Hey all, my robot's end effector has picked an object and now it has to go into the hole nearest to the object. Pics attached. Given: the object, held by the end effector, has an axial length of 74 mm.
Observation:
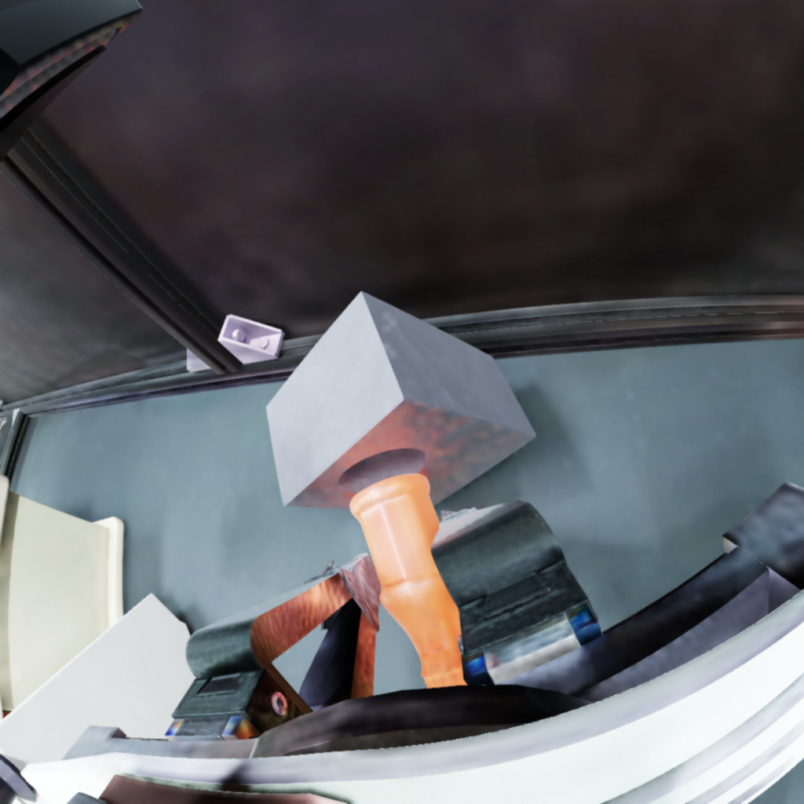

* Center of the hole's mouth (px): (383, 472)
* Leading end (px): (387, 490)
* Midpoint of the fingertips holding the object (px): (411, 544)
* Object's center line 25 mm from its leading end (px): (410, 553)
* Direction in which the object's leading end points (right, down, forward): [-0.33, -0.82, 0.47]
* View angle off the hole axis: 67°
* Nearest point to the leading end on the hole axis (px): (384, 476)
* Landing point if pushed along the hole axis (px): (386, 486)
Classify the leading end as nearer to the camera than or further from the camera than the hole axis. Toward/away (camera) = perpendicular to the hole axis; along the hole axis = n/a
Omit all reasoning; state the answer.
Further
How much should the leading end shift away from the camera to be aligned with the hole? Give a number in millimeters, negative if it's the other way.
-13.6
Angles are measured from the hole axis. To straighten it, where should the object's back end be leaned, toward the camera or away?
It should be leaned toward the camera.
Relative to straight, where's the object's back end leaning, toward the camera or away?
It's leaning away from the camera.
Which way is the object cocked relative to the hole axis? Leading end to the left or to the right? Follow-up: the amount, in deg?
1° left
